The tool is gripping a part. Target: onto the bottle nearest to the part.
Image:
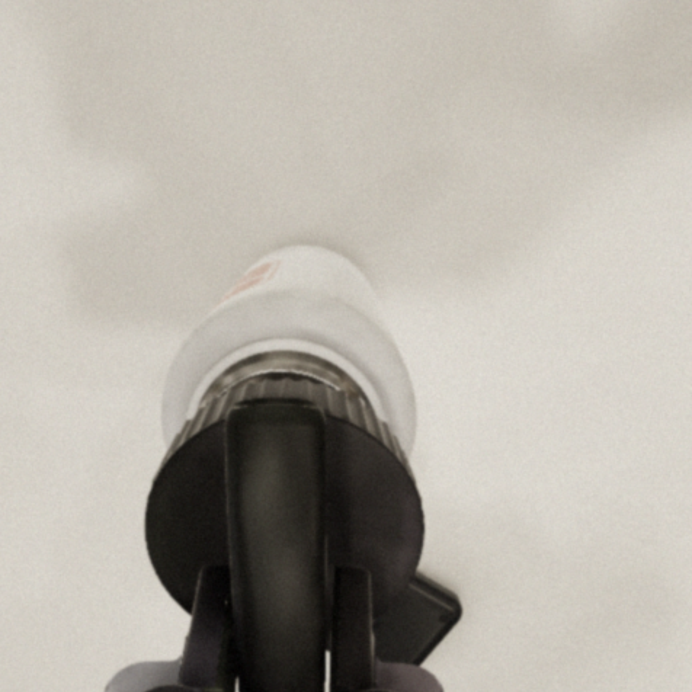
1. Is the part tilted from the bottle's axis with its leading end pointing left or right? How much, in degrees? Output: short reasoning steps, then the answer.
Leading end at [288, 497]
50 mm back along its center line: [283, 609]
If it were straight, that would be at [276, 595]
The difference has a component of 9.0 px right
At about 4.78 px/mm, that's 9.0 / 4.78 = 1.9 mm
Its back end leans asin(1.9 / 50) = 2° that way, so its leading end points left
Final answer: left, 2 degrees

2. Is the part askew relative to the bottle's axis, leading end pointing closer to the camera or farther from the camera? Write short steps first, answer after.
If it were straight, the part would be seen about 24° from end-on
It's seen about 28° from end-on
Its back end leans 28 - 24 = 4° farther from the camera, so its leading end points closer to the camera
Final answer: closer
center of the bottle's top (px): [283, 460]
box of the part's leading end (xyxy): [162, 377, 411, 598]
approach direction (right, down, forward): [-0.02, -0.44, 0.90]
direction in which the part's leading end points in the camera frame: [-0.05, -0.51, 0.86]
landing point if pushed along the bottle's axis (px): [292, 462]
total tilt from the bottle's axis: 5 degrees
